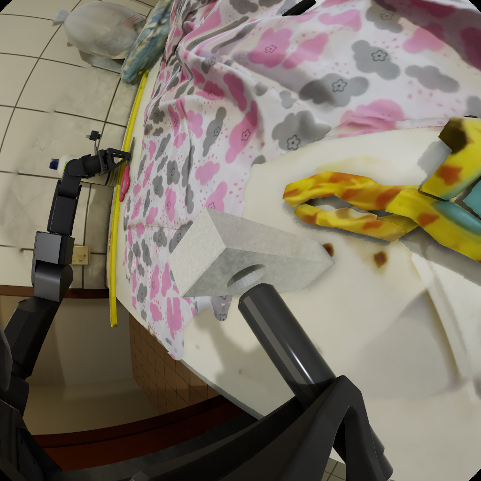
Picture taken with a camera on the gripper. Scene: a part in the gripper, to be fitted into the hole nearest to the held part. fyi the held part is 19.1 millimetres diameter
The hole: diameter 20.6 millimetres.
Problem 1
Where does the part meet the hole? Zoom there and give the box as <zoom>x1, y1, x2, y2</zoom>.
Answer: <zoom>200, 220, 400, 420</zoom>
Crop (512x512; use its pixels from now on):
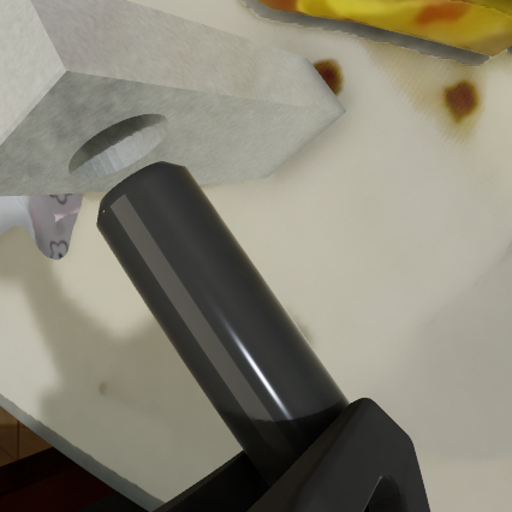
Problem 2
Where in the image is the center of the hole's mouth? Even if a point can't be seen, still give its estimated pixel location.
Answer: (119, 148)
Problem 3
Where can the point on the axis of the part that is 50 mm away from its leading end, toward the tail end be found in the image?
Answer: (289, 416)
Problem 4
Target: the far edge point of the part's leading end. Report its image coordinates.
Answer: (137, 192)
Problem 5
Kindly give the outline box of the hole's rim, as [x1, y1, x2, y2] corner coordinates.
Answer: [68, 113, 169, 178]
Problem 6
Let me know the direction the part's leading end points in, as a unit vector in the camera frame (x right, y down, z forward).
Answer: [-0.52, -0.74, 0.43]
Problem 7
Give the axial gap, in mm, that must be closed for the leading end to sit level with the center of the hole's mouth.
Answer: 8 mm
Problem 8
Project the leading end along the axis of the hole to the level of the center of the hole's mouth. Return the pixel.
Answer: (115, 149)
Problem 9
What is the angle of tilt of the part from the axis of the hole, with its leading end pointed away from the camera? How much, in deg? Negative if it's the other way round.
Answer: -6
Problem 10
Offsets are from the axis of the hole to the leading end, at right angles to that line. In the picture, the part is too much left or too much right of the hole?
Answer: Too much left
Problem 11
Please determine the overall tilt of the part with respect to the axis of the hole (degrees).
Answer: 8°
